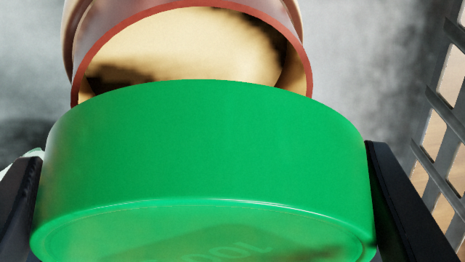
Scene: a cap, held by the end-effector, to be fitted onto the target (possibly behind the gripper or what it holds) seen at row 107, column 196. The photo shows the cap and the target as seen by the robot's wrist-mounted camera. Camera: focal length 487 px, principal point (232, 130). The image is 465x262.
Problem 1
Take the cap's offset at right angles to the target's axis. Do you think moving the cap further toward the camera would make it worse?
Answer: No
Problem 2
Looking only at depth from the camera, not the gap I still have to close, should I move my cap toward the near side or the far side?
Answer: Toward the near side.
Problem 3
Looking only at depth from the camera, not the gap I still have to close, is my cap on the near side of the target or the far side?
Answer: It's on the far side.
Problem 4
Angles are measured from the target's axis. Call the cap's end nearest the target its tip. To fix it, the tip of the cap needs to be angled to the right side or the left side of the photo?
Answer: It needs to be angled to the left side.
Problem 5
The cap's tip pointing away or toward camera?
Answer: toward
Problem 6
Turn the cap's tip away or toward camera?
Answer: away
